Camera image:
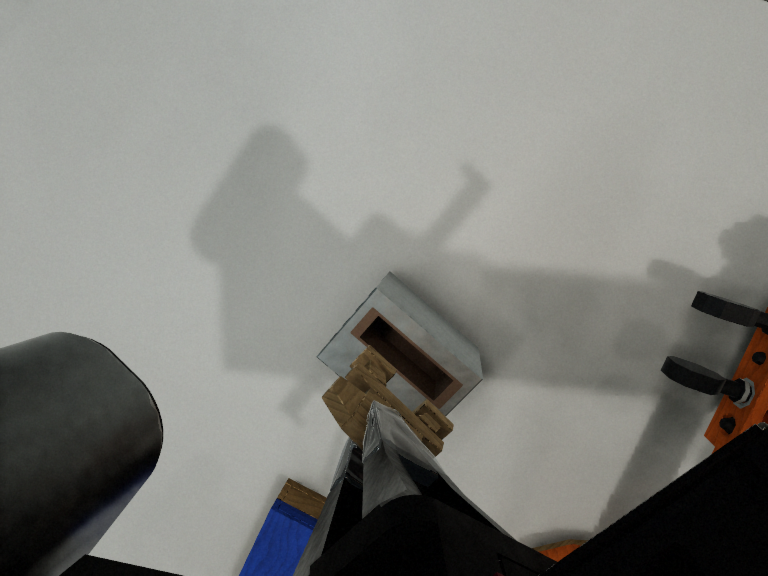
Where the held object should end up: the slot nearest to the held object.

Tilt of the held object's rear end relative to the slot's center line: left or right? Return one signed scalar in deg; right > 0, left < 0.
-5

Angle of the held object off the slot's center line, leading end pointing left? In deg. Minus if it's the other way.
-5

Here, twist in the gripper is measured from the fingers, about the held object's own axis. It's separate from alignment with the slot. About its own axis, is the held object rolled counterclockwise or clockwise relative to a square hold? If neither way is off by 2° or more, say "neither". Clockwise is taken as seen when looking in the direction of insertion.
neither

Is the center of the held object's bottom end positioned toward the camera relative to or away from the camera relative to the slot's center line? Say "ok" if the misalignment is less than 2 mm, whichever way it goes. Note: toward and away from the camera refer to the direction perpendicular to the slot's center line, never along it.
toward

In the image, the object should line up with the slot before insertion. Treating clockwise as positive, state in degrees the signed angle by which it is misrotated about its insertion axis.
+2°

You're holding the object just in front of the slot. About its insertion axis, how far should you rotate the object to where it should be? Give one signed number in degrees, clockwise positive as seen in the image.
-2°

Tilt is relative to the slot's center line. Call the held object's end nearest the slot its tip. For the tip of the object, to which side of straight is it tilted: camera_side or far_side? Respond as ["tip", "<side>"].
["tip", "camera_side"]

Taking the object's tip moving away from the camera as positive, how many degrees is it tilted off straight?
-3°

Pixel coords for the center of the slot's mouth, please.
(406, 358)

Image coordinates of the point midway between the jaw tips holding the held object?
(380, 417)

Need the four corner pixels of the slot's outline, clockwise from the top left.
(378, 315), (453, 380), (433, 400), (359, 337)

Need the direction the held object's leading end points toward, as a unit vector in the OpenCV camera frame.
[0.24, -0.23, 0.94]

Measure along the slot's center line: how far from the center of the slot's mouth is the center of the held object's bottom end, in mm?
52 mm

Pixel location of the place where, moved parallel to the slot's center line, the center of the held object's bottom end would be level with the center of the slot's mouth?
(413, 350)
